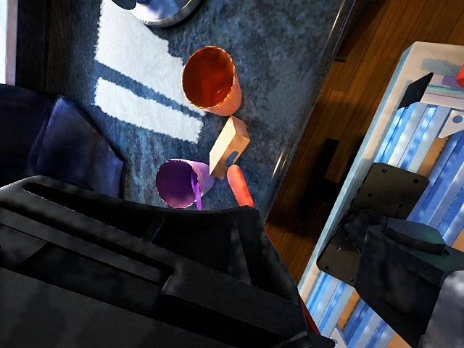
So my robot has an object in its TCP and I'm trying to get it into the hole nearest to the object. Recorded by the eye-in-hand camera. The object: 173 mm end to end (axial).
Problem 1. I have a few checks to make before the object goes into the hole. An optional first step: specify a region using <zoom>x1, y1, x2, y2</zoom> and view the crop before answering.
<zoom>190, 140, 290, 240</zoom>
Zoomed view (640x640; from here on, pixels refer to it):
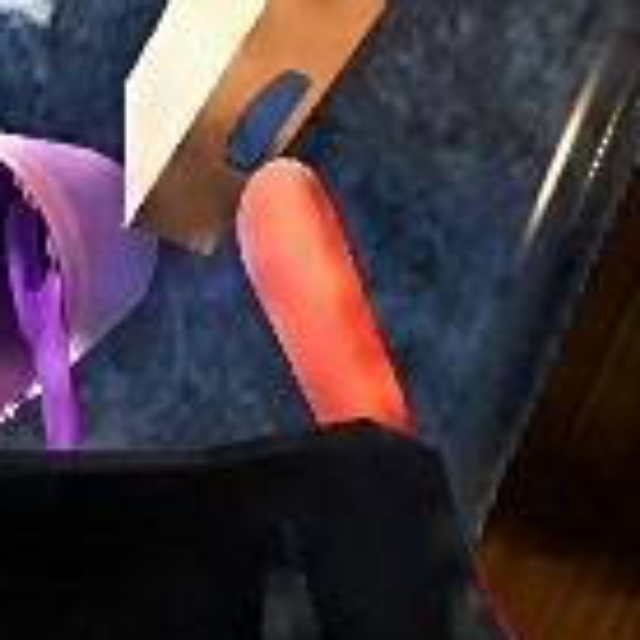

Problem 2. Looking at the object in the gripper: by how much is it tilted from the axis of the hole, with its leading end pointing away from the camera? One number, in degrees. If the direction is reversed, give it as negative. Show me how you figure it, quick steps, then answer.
Leading end at [262, 186]
50 mm back along its center line: [340, 359]
If it were straight, that would be at [293, 390]
The difference has a component of 19.1 px towards the camera
At about 4.08 px/mm, that's 19.1 / 4.08 = 4.7 mm
Its rear end leans asin(4.7 / 50) = 5° that way, so its leading end points away from the camera
Answer: +5

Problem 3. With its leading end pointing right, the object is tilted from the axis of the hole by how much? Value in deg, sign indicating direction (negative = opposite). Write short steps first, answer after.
Leading end at [262, 186]
50 mm back along its center line: [340, 359]
If it were straight, that would be at [293, 390]
The difference has a component of 50.6 px right
At about 6.45 px/mm, that's 50.6 / 6.45 = 7.8 mm
Its rear end leans asin(7.8 / 50) = 9° that way, so its leading end points left
Answer: -9
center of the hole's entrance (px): [261, 120]
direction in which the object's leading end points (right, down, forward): [-0.24, -0.56, 0.79]
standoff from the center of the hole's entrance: 20.1 mm
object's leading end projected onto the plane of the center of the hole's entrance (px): [252, 124]
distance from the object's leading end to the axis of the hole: 2.0 mm
